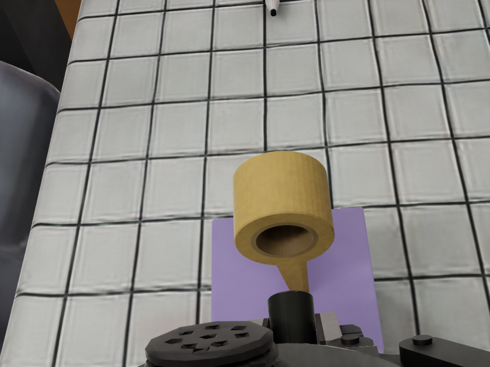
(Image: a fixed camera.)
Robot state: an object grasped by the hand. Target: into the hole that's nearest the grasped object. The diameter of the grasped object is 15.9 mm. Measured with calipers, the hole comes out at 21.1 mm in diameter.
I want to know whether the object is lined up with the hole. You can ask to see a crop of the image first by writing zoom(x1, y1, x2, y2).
zoom(200, 157, 410, 367)
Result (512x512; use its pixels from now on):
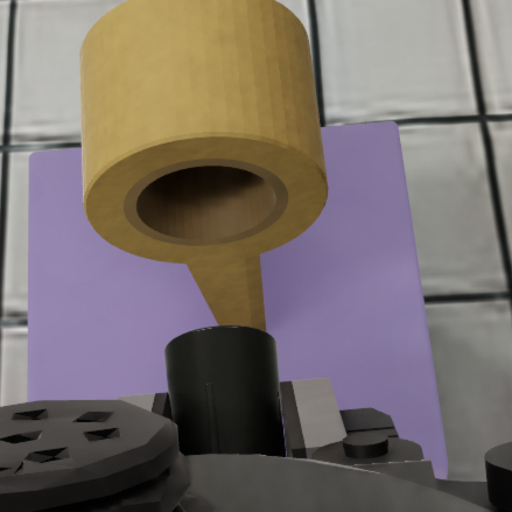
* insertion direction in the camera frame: [-0.03, -0.80, 0.59]
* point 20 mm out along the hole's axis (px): (215, 321)
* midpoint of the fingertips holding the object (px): (231, 475)
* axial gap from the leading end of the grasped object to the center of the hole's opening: 25.5 mm
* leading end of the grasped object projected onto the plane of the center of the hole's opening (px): (207, 193)
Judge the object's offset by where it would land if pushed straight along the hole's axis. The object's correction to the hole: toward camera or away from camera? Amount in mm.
Away from camera, 3.0 mm.
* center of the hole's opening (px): (205, 203)
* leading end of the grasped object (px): (220, 346)
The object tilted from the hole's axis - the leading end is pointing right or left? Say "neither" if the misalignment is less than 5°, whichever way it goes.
neither
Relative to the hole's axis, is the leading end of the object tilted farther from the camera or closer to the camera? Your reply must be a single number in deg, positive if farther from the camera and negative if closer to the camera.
-5
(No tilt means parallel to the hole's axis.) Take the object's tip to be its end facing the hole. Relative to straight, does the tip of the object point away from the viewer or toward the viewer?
toward
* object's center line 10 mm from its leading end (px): (226, 414)
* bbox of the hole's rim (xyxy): [136, 165, 275, 239]
